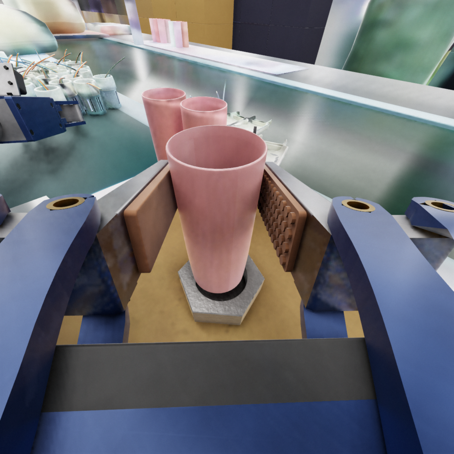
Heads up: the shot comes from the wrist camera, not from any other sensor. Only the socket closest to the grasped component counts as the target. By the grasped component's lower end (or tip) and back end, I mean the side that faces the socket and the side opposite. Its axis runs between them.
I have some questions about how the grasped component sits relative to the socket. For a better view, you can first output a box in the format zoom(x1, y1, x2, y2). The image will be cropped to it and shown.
zoom(100, 80, 340, 320)
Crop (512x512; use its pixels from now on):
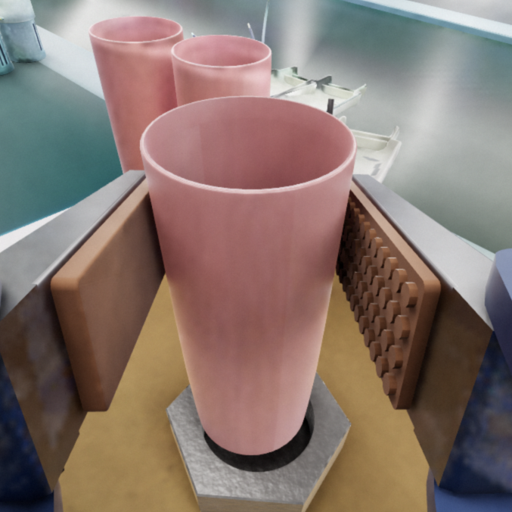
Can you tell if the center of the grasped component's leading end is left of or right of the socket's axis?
Left
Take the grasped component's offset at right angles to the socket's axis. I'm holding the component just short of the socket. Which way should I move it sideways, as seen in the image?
Right.
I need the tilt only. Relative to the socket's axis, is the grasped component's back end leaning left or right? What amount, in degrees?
Left, 1°
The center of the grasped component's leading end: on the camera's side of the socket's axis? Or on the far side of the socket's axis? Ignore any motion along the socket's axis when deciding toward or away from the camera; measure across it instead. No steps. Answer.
Far side
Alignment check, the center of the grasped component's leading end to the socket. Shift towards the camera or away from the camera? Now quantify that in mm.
Towards, 3.5 mm
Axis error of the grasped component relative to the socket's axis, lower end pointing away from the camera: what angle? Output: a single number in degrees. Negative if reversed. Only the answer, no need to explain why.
-1
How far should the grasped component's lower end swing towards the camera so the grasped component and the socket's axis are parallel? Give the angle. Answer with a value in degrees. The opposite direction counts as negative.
-1
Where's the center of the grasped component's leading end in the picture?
x=252, y=405
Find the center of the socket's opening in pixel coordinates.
x=258, y=415
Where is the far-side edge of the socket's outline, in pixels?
x=258, y=368
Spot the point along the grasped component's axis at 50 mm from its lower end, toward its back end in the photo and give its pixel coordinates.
x=251, y=301
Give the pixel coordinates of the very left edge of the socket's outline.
x=201, y=415
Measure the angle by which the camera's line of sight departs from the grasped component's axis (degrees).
31°
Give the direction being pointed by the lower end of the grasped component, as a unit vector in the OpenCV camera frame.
[-0.03, 0.68, 0.73]
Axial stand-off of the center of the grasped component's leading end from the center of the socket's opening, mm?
0.4 mm
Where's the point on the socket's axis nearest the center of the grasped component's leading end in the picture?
x=258, y=415
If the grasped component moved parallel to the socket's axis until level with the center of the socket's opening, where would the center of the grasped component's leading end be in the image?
x=252, y=406
